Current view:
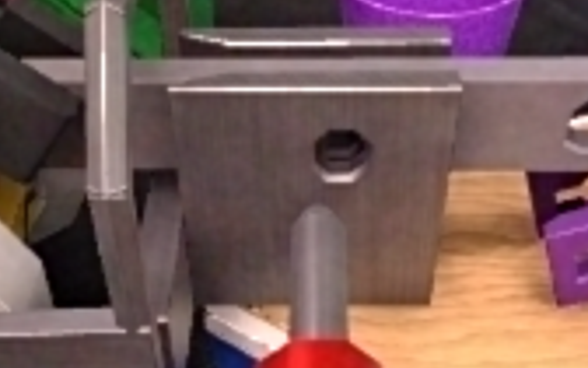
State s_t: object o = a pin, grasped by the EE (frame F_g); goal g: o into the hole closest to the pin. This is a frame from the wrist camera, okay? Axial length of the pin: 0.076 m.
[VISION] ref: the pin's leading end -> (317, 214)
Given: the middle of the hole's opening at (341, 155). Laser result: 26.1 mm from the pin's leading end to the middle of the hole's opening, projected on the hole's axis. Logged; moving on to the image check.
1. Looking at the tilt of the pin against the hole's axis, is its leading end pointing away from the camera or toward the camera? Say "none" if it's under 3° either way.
none
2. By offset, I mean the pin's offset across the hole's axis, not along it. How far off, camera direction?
7.4 mm too close to the camera.
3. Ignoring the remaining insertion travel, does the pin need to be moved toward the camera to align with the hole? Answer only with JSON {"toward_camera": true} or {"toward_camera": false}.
{"toward_camera": false}
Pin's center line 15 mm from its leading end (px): (318, 281)
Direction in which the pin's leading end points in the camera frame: [0.03, -0.74, 0.67]
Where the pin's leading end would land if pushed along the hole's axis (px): (317, 120)
